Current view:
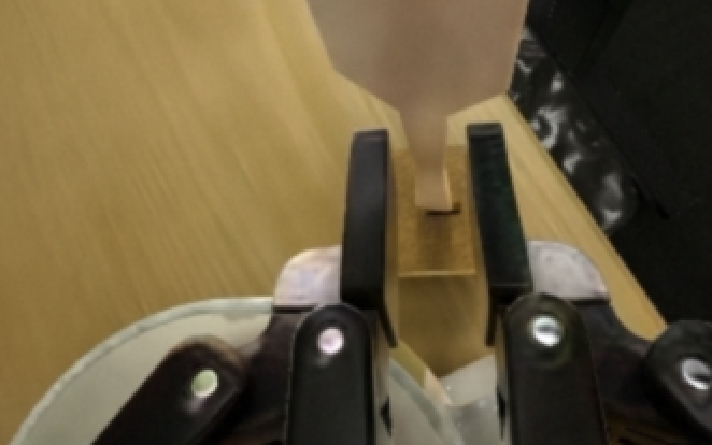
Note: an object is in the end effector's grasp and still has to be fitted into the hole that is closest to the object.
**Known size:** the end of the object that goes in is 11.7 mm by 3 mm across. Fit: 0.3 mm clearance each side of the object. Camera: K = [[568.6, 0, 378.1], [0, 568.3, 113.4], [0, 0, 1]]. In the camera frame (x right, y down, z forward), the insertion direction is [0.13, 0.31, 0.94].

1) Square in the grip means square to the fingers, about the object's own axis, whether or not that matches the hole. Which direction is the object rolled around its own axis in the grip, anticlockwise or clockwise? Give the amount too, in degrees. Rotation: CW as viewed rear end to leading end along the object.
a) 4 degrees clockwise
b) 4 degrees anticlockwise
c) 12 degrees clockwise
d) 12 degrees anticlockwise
c
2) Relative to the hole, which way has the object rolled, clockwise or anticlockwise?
Clockwise
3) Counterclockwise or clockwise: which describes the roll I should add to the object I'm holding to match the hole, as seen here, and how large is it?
Counterclockwise, 12°.
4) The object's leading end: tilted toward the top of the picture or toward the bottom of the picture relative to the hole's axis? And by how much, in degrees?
0 degrees
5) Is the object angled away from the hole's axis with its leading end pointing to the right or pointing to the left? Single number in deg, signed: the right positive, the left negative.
-1
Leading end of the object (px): [434, 205]
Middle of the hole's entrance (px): [442, 209]
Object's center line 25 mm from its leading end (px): [432, 192]
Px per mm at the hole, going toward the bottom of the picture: 3.0
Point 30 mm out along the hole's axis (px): [440, 193]
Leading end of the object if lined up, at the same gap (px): [442, 207]
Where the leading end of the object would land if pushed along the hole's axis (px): [434, 206]
